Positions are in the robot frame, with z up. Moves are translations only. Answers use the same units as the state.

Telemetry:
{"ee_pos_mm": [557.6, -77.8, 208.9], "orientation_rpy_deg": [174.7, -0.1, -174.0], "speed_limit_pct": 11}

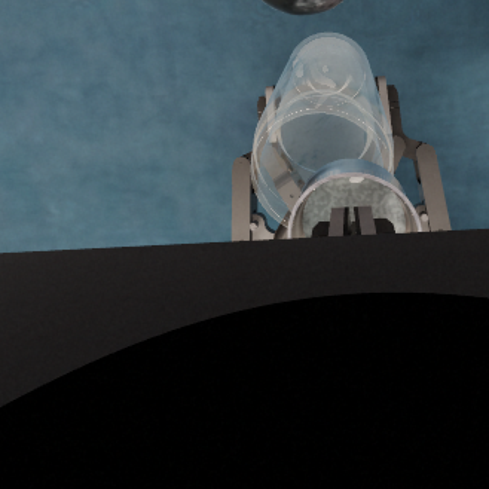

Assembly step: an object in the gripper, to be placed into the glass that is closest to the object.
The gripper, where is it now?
[557.6, -77.8, 208.9]

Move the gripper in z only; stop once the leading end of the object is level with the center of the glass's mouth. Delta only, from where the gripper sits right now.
[0.0, 0.0, -3.0]
